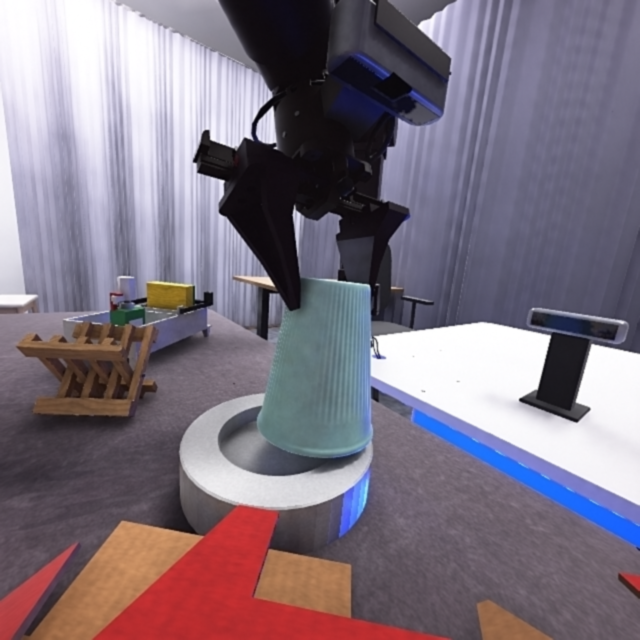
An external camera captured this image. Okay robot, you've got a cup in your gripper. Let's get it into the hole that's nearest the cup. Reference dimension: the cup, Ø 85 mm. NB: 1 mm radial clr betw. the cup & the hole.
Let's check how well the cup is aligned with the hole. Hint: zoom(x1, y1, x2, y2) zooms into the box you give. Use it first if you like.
zoom(190, 180, 500, 490)
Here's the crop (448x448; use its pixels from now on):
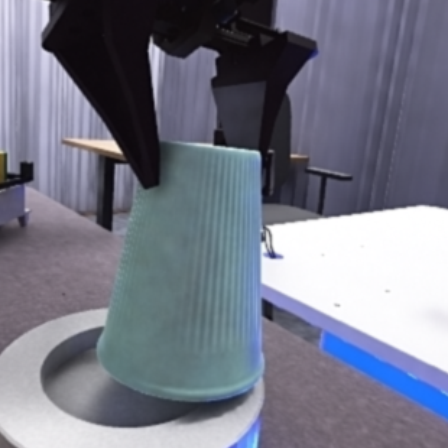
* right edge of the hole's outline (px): [216, 370]
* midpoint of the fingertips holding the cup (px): [203, 189]
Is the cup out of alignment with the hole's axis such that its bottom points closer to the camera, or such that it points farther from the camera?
closer
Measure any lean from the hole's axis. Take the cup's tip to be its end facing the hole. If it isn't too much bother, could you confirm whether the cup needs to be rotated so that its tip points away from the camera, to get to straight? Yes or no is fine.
Yes
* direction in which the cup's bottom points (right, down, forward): [-0.11, 0.99, 0.12]
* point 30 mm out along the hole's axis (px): [134, 310]
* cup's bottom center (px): [180, 352]
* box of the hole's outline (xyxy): [40, 323, 216, 427]
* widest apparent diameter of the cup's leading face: 168 px
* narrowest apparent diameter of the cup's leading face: 81 px
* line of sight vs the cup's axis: 63°
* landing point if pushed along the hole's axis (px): [179, 363]
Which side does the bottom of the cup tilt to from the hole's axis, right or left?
left
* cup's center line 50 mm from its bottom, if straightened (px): [188, 260]
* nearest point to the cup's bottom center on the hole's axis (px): [131, 354]
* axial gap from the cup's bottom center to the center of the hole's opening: 6.0 mm
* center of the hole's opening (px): [131, 365]
